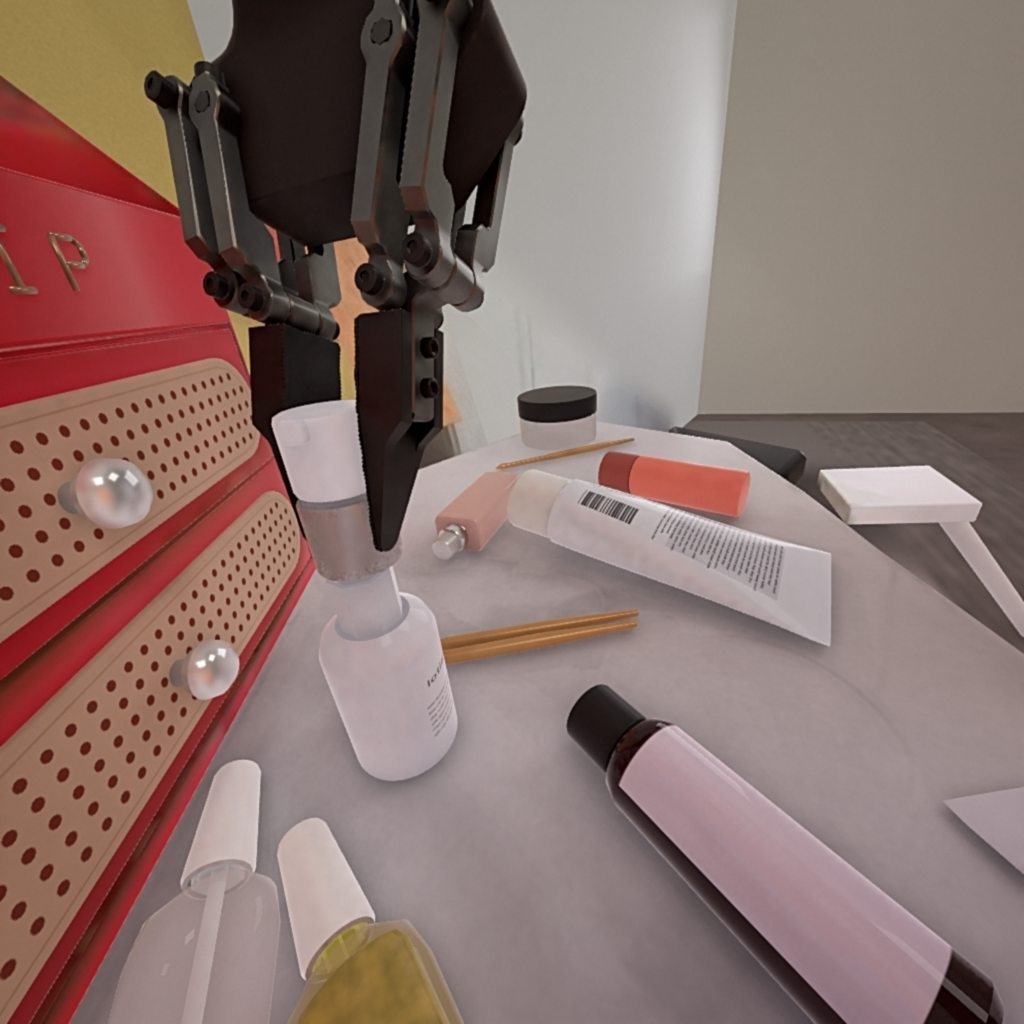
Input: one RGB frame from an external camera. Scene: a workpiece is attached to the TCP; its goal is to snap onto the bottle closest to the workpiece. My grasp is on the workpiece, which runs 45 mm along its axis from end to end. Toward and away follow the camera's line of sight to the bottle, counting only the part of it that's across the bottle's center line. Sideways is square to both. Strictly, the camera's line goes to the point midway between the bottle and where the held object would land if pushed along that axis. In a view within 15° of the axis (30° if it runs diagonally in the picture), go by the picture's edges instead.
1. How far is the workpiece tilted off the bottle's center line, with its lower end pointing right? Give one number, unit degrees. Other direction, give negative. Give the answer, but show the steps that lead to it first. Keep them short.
Lower end at [362, 559]
30 mm back along its center line: [335, 463]
If it were straight, that would be at [334, 465]
The difference has a component of 1.8 px right
At about 3.96 px/mm, that's 1.8 / 3.96 = 0.5 mm
Its back end leans asin(0.5 / 30) = 1° that way, so its lower end points left
Answer: -1
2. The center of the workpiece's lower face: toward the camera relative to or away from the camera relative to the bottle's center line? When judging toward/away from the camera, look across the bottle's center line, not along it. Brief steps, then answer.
Lower end at [362, 559], bottle at [358, 568]
Gap along the axis ≈ 4.9 mm
Pushed straight on, it lands at [366, 573]
Its miss has a component of 6.5 px toward the camera
Scale that way ≈ 1.64 px/mm
Offset = 6.5 / 1.64 = 4.0 mm
Answer: toward
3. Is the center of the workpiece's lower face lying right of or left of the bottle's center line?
right
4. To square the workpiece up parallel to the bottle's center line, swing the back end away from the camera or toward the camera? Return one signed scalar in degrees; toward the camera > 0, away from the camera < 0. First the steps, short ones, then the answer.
Lower end at [362, 559]
30 mm back along its center line: [335, 463]
If it were straight, that would be at [334, 465]
The difference has a component of 1.4 px away from the camera
At about 1.09 px/mm, that's 1.4 / 1.09 = 1.3 mm
Its back end leans asin(1.3 / 30) = 2° that way, so its lower end points toward the camera
Answer: 2
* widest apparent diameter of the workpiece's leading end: 89 px
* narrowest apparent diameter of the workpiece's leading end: 37 px
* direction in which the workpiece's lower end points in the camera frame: [0.10, 0.91, 0.41]
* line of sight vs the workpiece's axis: 64 degrees
